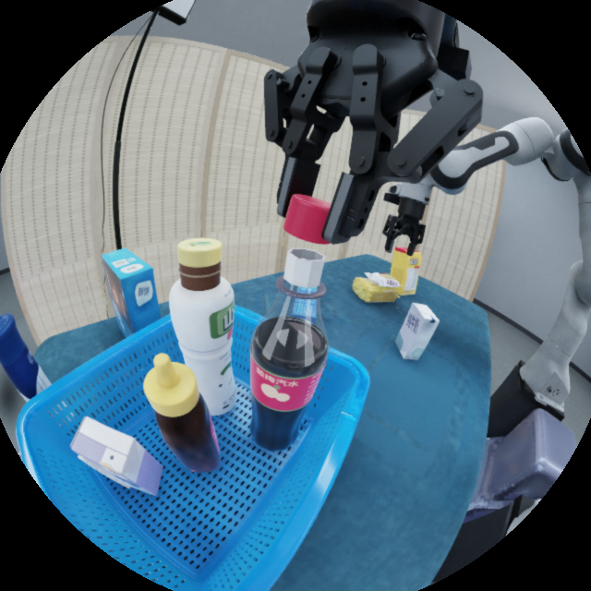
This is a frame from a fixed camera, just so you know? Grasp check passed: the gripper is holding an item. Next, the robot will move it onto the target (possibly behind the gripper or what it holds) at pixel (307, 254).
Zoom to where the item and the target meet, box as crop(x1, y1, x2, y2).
crop(270, 190, 370, 290)
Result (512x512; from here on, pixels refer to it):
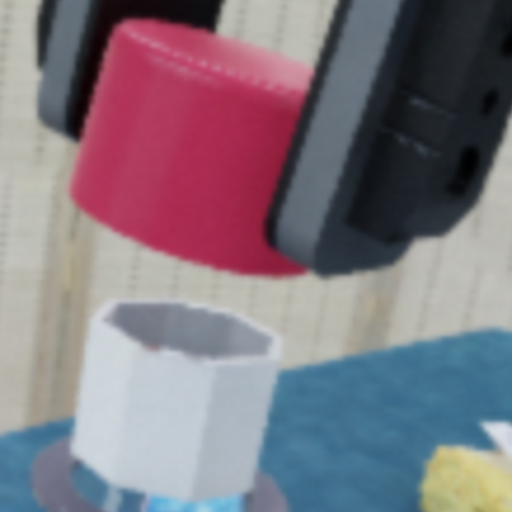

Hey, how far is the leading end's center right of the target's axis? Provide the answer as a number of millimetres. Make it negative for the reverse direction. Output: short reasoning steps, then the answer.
Leading end at (192, 220), target at (190, 328)
Gap along the axis ≈ 14.0 mm
Pushed straight on, it lands at (173, 332)
Its miss has a component of 15.8 px left
Scale that way ≈ 8.2 px/mm
Offset = 15.8 / 8.2 = 1.9 mm
Answer: -1.9

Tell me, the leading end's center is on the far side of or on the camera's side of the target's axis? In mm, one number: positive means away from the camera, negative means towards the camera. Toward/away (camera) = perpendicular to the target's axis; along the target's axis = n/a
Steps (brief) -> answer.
Leading end at (192, 220), target at (190, 328)
Gap along the axis ≈ 14.0 mm
Pushed straight on, it lands at (173, 332)
Its miss has a component of 7.1 px towards the camera
Scale that way ≈ 2.41 px/mm
Offset = 7.1 / 2.41 = 2.9 mm
Answer: -2.9

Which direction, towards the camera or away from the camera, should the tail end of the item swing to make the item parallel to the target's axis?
away

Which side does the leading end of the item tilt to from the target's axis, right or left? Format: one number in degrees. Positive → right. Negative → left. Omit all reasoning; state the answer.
-8

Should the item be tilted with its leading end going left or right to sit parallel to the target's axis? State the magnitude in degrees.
8° right

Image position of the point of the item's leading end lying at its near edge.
(183, 260)

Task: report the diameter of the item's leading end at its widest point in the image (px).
257

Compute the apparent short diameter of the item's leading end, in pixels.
73

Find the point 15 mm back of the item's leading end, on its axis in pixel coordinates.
(231, 100)

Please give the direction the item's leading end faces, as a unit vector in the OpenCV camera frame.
[-0.27, 0.79, 0.54]

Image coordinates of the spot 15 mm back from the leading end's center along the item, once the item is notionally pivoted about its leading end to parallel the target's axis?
(214, 94)
